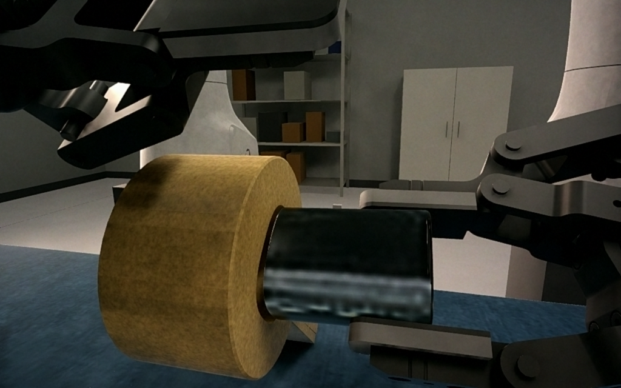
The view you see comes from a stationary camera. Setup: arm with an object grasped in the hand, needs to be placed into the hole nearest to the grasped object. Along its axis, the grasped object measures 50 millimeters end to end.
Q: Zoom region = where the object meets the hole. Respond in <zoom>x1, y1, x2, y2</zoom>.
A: <zoom>230, 138, 480, 388</zoom>
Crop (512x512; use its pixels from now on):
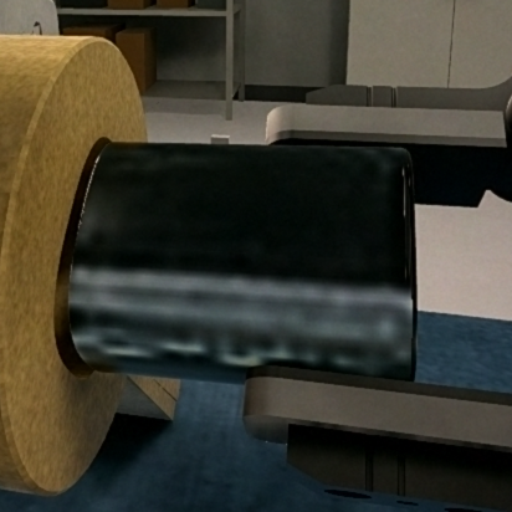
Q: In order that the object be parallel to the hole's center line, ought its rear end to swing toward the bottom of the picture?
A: Yes
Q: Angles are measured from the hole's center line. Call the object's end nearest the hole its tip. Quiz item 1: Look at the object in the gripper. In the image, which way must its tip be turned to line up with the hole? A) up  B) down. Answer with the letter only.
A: A
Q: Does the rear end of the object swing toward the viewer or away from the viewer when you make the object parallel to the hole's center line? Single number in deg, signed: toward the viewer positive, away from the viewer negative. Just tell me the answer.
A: -2.1
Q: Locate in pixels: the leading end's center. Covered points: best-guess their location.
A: (108, 254)
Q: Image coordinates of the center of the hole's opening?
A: (96, 255)
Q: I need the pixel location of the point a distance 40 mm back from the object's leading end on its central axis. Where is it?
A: (346, 267)
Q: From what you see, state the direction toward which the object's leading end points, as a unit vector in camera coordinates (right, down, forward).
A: [-0.97, -0.01, 0.26]
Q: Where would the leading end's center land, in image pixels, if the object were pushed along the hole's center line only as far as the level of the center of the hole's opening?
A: (98, 253)
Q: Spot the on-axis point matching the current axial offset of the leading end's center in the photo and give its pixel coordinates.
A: (107, 256)
